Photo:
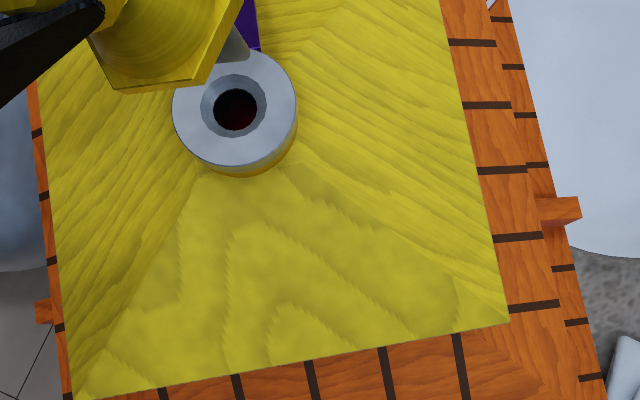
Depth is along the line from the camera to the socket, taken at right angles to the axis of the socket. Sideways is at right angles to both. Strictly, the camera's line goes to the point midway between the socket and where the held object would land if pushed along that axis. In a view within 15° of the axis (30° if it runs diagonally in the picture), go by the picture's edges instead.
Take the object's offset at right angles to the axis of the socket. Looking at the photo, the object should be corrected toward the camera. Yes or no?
Yes
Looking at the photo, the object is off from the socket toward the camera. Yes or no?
No
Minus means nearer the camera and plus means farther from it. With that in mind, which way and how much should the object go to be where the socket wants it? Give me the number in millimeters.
-5 mm
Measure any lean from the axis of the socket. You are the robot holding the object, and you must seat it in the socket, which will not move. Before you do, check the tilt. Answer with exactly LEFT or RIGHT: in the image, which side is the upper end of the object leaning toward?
LEFT
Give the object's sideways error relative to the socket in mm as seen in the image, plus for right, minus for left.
+7 mm
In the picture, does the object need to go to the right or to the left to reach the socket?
It needs to go to the left.
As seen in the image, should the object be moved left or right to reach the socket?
Left
